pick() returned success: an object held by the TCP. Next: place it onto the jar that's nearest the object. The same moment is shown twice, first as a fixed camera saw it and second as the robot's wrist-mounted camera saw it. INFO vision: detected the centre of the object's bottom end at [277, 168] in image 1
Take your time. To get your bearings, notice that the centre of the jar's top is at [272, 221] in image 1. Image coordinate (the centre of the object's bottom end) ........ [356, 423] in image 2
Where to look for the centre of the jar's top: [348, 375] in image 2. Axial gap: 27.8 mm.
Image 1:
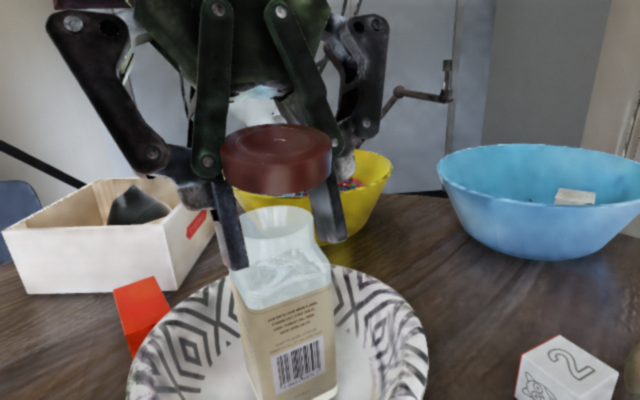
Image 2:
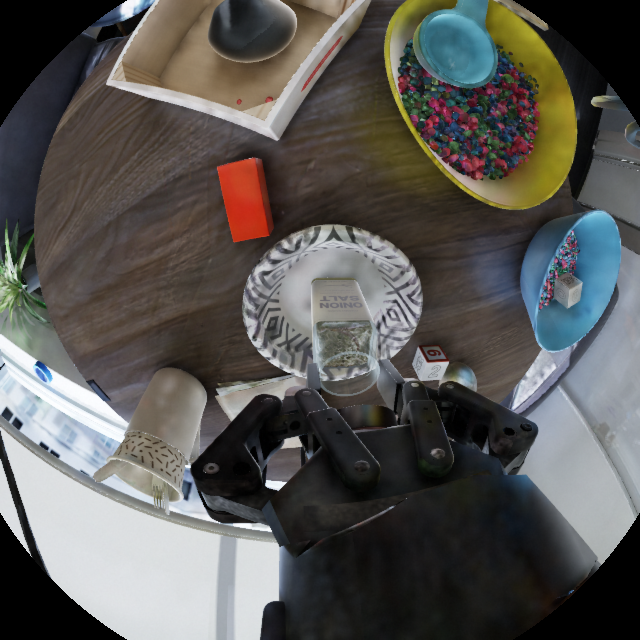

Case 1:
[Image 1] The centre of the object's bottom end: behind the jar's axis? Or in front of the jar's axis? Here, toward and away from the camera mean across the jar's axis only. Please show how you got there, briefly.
Image 1: leading end at [277, 168], jar at [272, 221]
Image 2: leading end at [356, 423], jar at [348, 375]
Let g be the gap along the axis, d the offset away from image 1's camera, and s the offset to the right in image 1
s ≈ 5.1 mm
In image 1 it looks 21.3 mm out along the axis: 0.91 g + 0.41 d - 0.01 s = 21.3
In image 2 it looks 27.5 mm out along the axis: 0.72 g - 0.6 d + 0.35 s = 27.5
Solving: g = 27.8 mm, d = -9.5 mm
So: In front

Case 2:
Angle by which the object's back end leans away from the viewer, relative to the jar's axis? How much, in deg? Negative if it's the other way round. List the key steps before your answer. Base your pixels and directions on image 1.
If it were straight, the object would be seen about 74° from end-on
It's seen about 64° from end-on
Its back end leans 74 - 64 = 10° toward the viewer, so its leading end points away from the viewer
So: -10

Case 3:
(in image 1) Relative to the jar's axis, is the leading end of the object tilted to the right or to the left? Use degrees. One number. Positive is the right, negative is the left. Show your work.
Leading end at [277, 168]
10 mm back along its center line: [276, 146]
If it were straight, that would be at [275, 145]
The difference has a component of 1.1 px to the right
At about 2.5 px/mm, that's 1.1 / 2.5 = 0.4 mm
Its back end leans asin(0.4 / 10) = 2° that way, so its leading end points to the left
So: -2
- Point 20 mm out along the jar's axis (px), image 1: [267, 180]
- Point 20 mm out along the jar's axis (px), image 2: [353, 401]
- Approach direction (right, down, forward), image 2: [-0.05, -0.54, 0.84]
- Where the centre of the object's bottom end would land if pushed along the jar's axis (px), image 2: [350, 387]
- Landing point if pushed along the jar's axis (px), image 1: [284, 229]
